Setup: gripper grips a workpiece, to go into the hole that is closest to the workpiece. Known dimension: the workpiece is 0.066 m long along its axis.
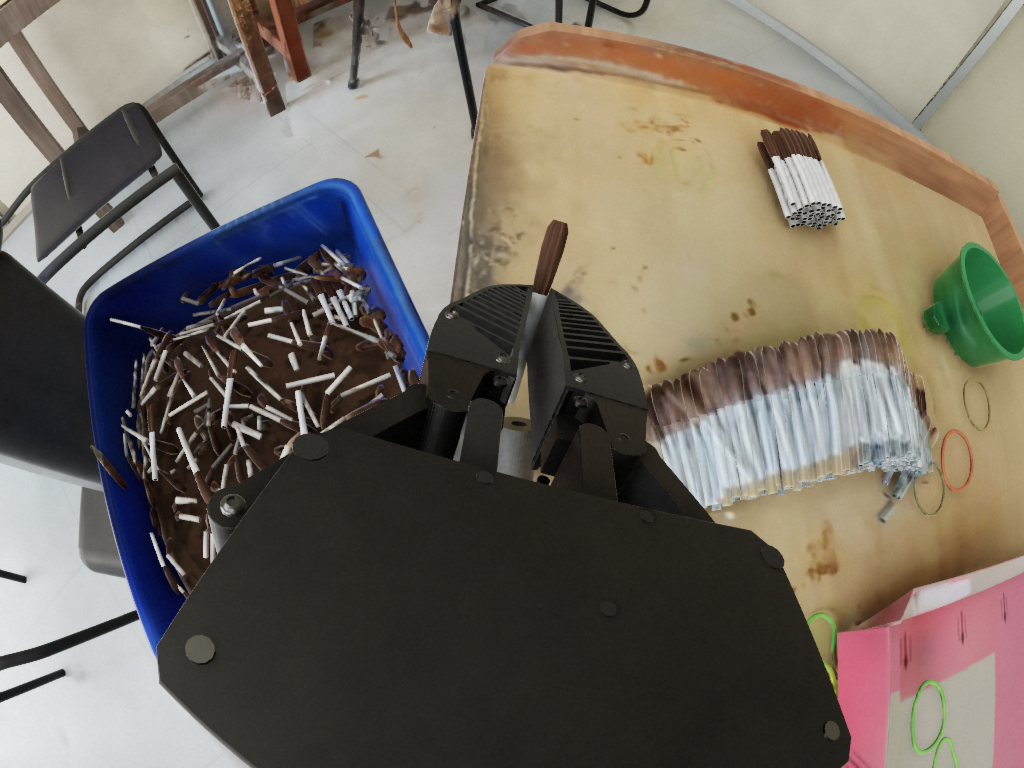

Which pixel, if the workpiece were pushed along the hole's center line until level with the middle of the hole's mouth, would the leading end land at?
x=505, y=425
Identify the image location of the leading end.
x=508, y=401
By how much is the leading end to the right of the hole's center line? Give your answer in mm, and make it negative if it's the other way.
-4.7
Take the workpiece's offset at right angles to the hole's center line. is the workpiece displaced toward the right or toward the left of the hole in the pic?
toward the left
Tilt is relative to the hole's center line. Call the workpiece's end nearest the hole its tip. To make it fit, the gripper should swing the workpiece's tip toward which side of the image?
Right
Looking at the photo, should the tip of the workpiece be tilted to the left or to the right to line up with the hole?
To the right.
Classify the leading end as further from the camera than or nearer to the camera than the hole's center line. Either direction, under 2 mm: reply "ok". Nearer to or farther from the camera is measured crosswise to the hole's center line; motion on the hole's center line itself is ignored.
Nearer
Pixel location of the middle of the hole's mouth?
x=518, y=423
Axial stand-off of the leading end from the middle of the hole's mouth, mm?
9.1 mm
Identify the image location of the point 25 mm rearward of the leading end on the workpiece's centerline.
x=527, y=335
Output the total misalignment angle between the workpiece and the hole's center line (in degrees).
8.8
